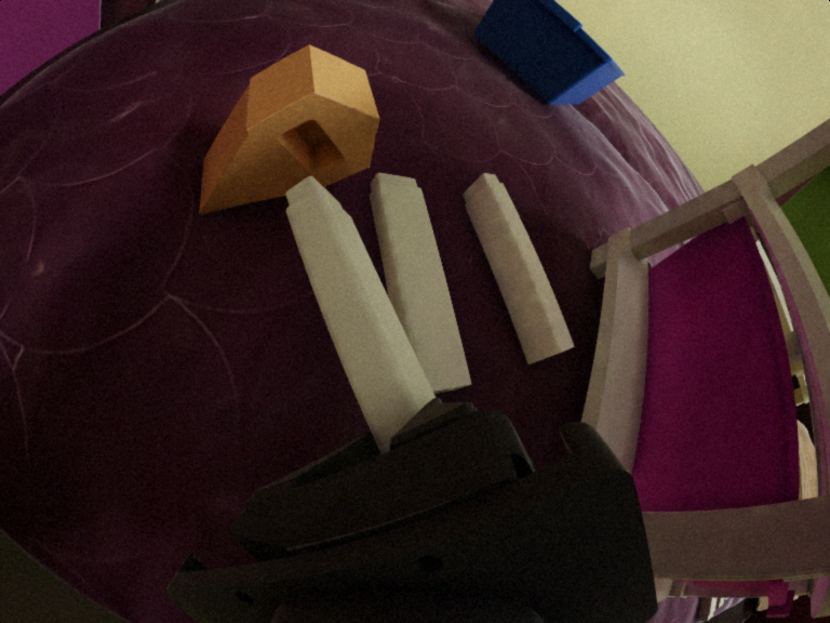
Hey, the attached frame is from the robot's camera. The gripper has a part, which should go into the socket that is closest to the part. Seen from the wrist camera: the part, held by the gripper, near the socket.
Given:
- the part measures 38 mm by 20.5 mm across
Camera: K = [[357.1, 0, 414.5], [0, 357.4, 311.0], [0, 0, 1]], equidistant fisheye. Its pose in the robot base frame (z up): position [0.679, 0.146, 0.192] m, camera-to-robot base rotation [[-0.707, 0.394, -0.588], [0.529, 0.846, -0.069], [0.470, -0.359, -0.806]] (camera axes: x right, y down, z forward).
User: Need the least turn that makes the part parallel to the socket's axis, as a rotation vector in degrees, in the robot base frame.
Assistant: [-7, 3, -8]

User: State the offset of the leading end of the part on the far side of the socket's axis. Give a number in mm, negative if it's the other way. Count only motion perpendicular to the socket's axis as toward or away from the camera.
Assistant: 11.2

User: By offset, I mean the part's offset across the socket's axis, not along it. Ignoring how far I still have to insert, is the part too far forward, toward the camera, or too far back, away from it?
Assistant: It's too far back.

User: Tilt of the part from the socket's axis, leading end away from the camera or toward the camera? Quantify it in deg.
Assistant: away, 4.0°

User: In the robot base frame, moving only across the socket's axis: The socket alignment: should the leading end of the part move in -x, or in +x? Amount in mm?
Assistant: +x, 1.3 mm

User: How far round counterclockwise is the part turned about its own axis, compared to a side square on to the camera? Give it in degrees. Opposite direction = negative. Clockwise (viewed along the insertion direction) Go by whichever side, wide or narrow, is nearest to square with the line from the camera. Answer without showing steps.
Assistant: 17.6

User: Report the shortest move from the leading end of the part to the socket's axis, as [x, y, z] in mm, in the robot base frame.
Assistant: [1.3, -0.5, 11.5]

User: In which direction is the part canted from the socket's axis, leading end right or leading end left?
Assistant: left

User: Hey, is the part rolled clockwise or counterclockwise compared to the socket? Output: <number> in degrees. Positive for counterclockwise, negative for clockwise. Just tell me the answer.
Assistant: 0.2

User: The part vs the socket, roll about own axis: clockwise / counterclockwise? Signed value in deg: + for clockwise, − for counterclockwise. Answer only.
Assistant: -0.2

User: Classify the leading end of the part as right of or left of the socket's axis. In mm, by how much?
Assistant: left, 2.6 mm
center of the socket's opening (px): (313, 149)
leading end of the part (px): (314, 199)
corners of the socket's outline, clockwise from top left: (275, 137), (313, 117), (347, 160), (313, 176)
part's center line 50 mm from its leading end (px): (347, 278)
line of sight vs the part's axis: 49.9°
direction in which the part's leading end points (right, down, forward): [-0.42, -0.86, 0.29]
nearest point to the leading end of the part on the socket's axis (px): (317, 185)
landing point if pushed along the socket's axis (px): (310, 164)
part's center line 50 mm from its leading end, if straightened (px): (328, 287)
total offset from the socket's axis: 11.5 mm
